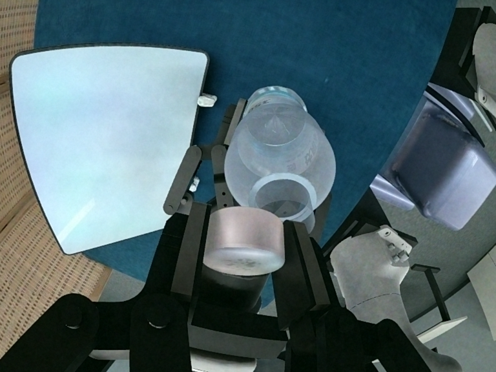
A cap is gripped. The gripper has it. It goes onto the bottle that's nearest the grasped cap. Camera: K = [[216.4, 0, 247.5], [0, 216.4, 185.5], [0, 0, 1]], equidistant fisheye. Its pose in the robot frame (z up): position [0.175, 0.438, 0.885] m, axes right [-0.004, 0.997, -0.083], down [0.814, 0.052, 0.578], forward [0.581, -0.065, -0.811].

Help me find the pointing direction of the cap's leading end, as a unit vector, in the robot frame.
[-0.25, -0.05, -0.97]
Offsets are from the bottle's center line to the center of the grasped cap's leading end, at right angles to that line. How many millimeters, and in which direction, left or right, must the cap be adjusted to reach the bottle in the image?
15.5 mm, right
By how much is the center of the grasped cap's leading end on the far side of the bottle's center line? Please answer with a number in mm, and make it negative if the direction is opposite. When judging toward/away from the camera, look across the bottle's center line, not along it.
-0.9
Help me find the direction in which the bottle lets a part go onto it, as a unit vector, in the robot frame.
[0.00, 0.00, -1.00]
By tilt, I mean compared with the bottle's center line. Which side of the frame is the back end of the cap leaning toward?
Right
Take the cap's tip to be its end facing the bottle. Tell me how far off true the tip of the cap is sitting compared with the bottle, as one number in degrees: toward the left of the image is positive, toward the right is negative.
2°
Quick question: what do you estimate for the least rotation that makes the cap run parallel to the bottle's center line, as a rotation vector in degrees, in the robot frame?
[3, -15, 0]
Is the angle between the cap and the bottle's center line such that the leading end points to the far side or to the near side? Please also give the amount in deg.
15 degrees to the near side
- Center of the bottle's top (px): (282, 202)
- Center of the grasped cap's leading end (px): (244, 227)
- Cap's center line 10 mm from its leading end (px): (242, 251)
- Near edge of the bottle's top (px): (285, 172)
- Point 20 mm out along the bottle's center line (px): (284, 236)
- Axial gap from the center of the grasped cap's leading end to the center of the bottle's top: 17.2 mm
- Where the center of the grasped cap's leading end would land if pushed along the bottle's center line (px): (247, 200)
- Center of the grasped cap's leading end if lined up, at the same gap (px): (284, 230)
